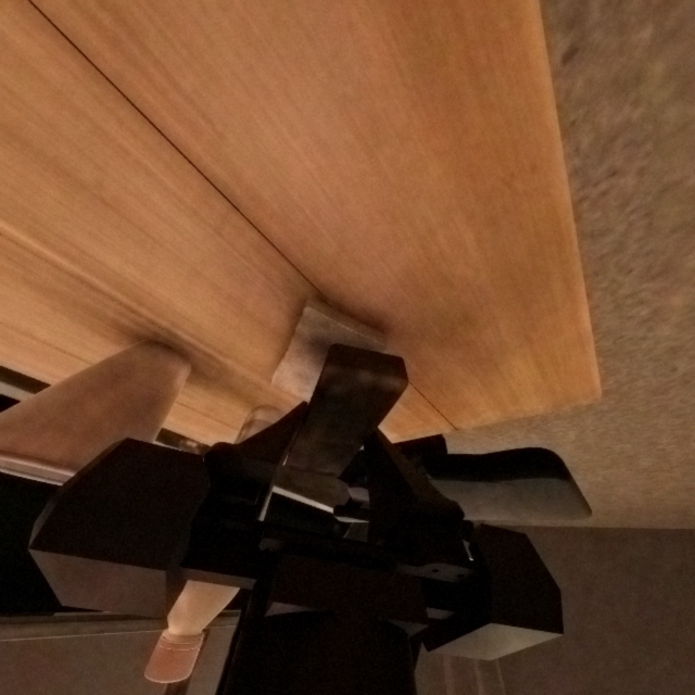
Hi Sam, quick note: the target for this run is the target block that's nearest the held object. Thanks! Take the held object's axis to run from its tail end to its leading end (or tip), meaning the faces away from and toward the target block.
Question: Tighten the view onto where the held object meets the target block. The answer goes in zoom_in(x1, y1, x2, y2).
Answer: zoom_in(220, 260, 490, 530)
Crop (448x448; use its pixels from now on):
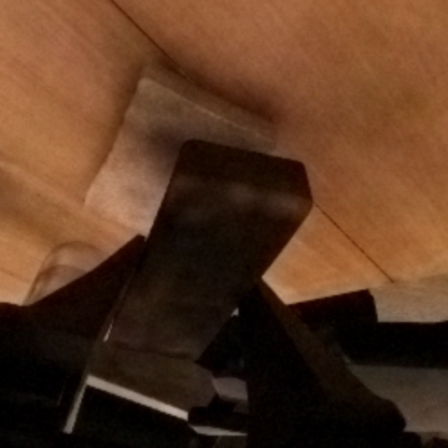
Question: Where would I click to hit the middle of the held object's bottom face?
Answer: (196, 245)
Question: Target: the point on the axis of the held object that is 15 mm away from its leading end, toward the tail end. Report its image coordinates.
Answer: (193, 270)
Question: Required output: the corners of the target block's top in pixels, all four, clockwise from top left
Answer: (139, 79), (279, 147), (179, 247), (79, 209)
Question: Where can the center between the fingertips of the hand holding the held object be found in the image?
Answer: (198, 258)
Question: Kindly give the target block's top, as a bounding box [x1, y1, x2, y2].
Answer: [79, 79, 279, 247]
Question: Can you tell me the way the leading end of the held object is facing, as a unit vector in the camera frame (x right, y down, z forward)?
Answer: [0.06, -0.54, 0.84]
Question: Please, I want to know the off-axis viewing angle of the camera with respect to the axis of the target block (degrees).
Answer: 52
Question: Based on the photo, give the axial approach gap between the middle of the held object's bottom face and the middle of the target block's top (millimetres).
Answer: 31.7
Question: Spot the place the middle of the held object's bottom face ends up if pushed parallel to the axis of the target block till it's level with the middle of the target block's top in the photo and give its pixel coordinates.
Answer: (204, 194)
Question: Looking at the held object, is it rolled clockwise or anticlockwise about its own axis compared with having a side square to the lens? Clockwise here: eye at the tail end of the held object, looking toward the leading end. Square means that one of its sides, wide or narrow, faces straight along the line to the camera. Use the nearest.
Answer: clockwise
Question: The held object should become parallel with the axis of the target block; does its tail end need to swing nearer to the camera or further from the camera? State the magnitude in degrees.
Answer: 11 degrees further
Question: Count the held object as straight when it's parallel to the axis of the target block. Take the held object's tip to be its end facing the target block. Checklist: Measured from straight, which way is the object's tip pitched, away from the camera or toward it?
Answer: The tip is pitched 11° away from the camera.
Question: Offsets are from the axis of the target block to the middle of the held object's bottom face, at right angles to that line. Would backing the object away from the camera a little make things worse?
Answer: Yes
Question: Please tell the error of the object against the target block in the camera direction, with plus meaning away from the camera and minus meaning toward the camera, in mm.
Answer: +2.8 mm
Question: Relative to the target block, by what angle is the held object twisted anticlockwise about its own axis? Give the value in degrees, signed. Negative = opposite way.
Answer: 8
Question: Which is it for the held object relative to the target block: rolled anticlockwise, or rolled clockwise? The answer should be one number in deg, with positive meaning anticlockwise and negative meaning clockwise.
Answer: 8
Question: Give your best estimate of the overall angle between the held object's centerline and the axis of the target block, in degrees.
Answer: 11
